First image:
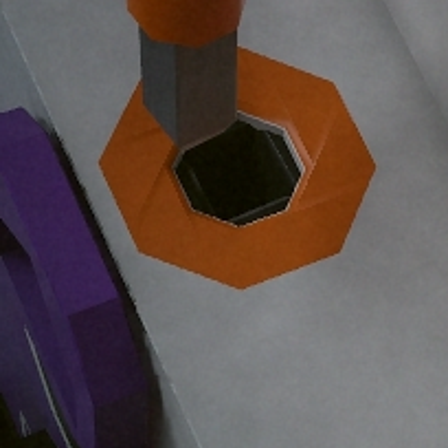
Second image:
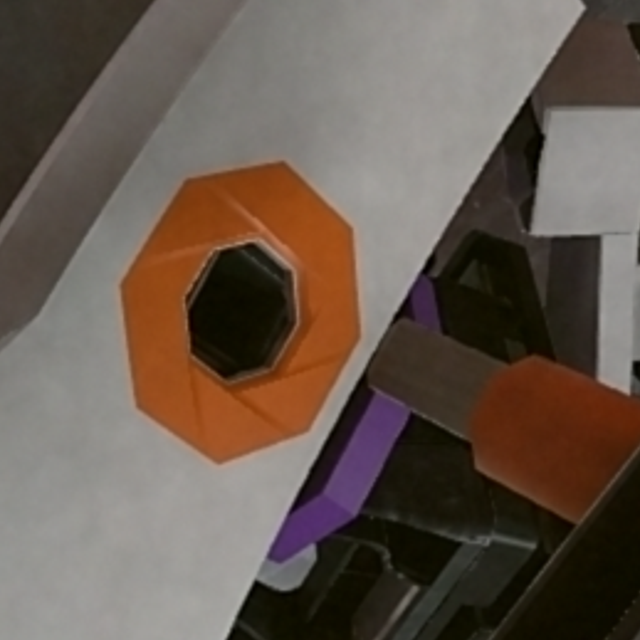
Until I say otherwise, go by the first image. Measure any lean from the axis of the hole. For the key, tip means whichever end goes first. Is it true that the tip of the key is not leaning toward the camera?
No
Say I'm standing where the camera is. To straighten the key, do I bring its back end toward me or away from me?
Toward
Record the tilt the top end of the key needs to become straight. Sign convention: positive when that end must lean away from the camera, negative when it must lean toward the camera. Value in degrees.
-9°
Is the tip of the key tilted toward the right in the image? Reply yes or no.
yes
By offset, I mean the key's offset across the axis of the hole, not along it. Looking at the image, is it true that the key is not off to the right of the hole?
Yes
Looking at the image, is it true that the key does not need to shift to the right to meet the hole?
No
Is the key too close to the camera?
Yes.
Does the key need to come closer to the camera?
No.
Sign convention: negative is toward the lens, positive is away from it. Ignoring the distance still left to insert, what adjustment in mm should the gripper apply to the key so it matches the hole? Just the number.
4.9
